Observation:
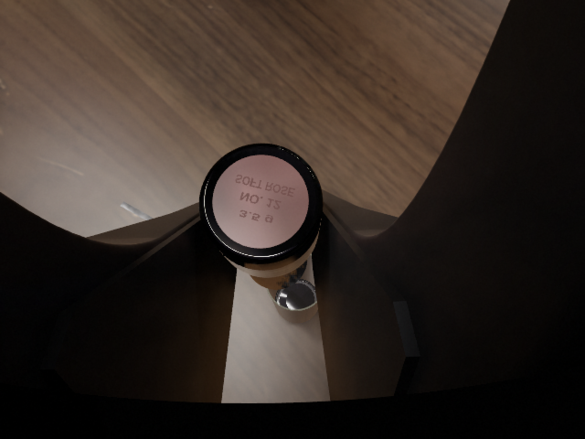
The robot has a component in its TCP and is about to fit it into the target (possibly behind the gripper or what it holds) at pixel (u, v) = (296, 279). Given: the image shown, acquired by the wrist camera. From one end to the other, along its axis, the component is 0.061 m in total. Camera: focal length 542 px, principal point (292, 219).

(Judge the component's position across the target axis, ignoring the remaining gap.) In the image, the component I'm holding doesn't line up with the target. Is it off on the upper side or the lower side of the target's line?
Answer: upper

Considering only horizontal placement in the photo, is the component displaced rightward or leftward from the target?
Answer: It's displaced leftward.

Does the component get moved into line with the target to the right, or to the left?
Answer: right

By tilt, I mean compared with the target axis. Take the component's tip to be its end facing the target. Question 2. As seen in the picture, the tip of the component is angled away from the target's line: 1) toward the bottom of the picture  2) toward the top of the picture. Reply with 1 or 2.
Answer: 2
